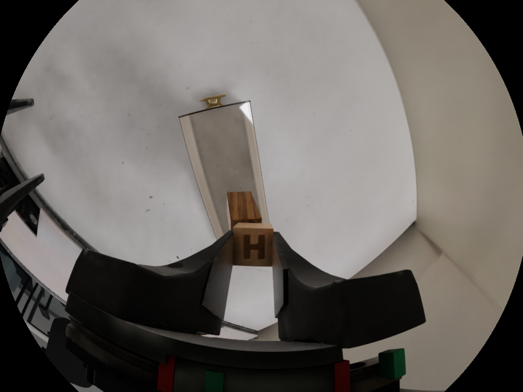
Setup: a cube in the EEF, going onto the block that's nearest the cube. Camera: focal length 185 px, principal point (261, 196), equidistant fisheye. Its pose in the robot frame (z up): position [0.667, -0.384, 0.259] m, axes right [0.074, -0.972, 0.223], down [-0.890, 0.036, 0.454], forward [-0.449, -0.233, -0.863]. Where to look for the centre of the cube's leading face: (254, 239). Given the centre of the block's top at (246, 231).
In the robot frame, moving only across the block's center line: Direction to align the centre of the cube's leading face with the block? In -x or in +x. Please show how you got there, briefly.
Move right ≈ -5.4 mm, along [0.25, -0.97, 0.00]
Move away from the camera ≈ 1.5 mm, along [-0.97, -0.25, 0.00]
x: -5.4 × 0.25 + 1.5 × -0.97 = -2.8 mm
=> -x

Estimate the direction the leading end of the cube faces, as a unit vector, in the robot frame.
[-0.47, -0.23, -0.85]

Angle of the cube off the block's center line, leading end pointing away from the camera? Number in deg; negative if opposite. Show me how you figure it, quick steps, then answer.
If it were straight, the cube would be seen about 42° from end-on
It's seen about 12° from end-on
Its rear end leans 42 - 12 = 30° toward the camera, so its leading end points away from the camera
=> 30

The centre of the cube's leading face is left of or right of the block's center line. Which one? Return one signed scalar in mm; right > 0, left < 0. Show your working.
Leading end at (254, 239), block at (246, 231)
Gap along the axis ≈ 15.0 mm
Pushed straight on, it lands at (251, 229)
Its miss has a component of 5.7 px right
Scale that way ≈ 1.05 px/mm
Offset = 5.7 / 1.05 = 5.4 mm
=> 5.4

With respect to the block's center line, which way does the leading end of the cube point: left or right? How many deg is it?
Right, 7°

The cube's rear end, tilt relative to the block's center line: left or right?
Left

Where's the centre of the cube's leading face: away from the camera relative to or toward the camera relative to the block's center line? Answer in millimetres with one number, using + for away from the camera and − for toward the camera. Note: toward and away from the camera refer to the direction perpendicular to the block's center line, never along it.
-1.5

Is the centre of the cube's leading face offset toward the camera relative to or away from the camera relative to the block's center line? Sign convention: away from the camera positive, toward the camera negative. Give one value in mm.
-1.5

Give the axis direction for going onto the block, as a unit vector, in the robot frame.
[0.00, 0.00, -1.00]
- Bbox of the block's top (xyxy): [230, 218, 262, 244]
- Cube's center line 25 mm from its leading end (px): (252, 246)
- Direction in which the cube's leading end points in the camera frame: [0.00, 0.02, 1.00]
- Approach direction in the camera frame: [-0.22, -0.45, 0.86]
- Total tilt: 32°
